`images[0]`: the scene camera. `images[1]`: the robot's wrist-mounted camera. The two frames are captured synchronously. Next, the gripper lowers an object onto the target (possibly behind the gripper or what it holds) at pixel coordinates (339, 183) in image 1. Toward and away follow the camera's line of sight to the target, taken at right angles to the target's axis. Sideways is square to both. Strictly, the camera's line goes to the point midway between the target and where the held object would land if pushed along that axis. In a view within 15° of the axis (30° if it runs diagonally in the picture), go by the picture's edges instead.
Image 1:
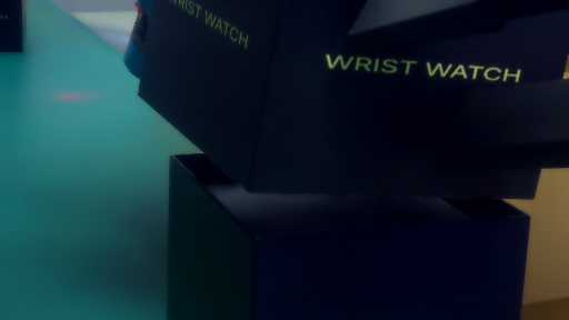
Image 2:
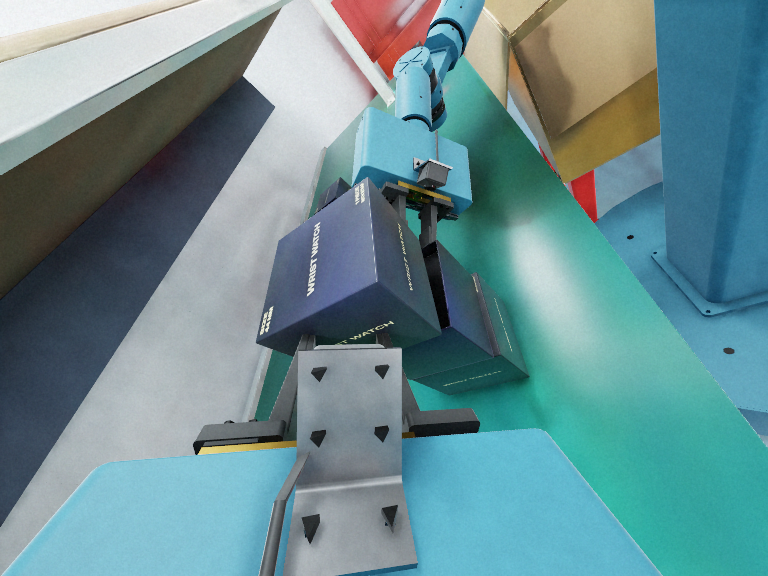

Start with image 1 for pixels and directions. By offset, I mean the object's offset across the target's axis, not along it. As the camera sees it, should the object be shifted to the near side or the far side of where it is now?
the far side

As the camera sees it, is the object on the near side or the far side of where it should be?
the near side

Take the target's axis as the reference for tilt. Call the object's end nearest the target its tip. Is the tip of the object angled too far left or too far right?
Too far left

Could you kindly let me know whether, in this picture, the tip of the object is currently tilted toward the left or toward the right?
The tip is tilted toward the left.

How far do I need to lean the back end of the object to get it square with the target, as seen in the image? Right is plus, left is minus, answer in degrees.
-7°

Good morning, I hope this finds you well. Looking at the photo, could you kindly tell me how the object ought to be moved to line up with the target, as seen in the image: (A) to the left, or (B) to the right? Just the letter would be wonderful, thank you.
B
